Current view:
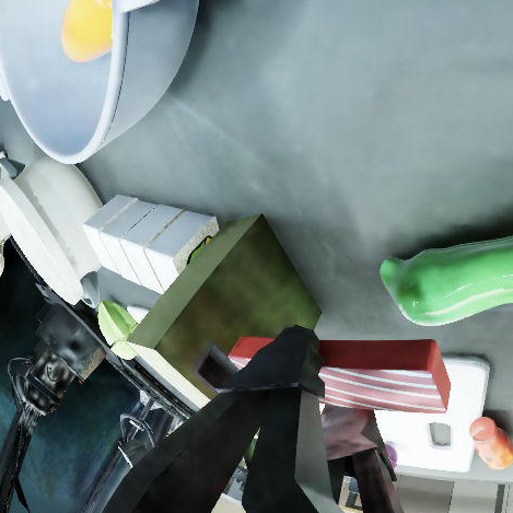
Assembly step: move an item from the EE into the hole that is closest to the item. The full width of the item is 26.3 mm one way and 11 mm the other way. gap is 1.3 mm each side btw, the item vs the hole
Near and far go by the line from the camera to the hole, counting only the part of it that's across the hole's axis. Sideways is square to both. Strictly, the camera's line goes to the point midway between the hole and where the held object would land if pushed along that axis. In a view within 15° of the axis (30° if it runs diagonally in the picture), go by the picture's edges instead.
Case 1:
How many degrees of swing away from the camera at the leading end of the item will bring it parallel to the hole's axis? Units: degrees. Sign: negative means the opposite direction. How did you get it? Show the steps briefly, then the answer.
If it were straight, the item would be seen about 45° from end-on
It's seen about 44° from end-on
Its rear end leans 45 - 44 = 1° towards the camera, so its leading end points away from the camera
So: -1
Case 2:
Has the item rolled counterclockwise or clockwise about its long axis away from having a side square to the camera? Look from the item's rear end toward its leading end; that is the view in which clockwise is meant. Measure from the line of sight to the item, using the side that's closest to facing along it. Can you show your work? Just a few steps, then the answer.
Across its leading end, its midline runs from [245, 376] to [257, 355]
Square to the camera, that would run from [250, 378] to [253, 352]
So it's rolled about 31° clockwise
So: Clockwise
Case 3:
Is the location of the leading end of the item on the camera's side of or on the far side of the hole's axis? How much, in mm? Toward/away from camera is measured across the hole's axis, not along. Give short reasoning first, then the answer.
Leading end at [251, 365], hole at [227, 378]
Gap along the axis ≈ 8.4 mm
Pushed straight in, it lands at [237, 363]
Its miss has a component of 7.9 px away from the camera
Scale that way ≈ 1.77 px/mm
Offset = 7.9 / 1.77 = 4.5 mm
So: 4.5 mm to the far side
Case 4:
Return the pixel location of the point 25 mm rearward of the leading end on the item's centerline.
[299, 371]
